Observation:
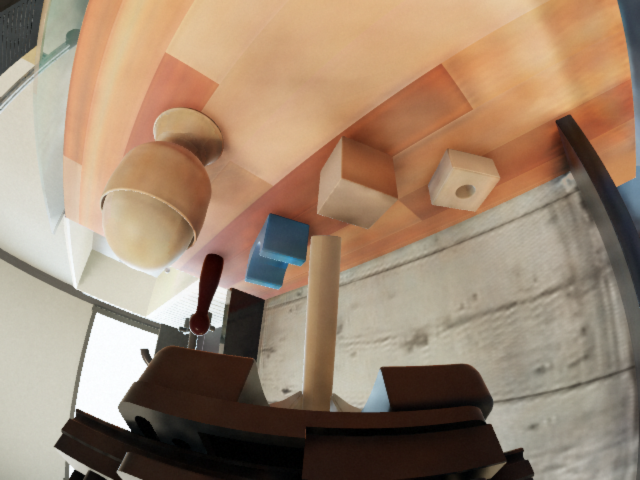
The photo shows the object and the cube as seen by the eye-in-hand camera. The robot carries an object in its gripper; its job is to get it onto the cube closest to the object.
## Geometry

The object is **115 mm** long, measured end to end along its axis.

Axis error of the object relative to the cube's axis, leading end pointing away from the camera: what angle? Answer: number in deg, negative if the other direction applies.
-24
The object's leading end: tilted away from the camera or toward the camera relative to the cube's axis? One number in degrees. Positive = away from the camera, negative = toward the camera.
-24
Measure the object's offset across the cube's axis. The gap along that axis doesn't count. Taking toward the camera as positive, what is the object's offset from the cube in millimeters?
-17 mm
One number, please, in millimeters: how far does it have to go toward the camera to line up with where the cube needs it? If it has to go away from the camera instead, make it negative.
+17 mm
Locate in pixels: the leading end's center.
[326, 237]
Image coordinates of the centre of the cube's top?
[356, 206]
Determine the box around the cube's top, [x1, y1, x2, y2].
[316, 178, 399, 230]
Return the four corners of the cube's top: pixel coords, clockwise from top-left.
[341, 178], [399, 199], [368, 230], [316, 214]
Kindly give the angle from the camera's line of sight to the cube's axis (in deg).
52 degrees
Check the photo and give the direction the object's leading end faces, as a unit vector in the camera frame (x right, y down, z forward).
[0.05, -0.99, 0.13]
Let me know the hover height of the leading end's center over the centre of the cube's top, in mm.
7 mm
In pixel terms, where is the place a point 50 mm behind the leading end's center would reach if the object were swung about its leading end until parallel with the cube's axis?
[319, 335]
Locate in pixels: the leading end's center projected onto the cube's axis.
[356, 218]
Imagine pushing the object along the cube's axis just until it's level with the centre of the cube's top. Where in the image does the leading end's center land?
[327, 226]
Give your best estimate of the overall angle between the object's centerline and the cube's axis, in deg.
24 degrees
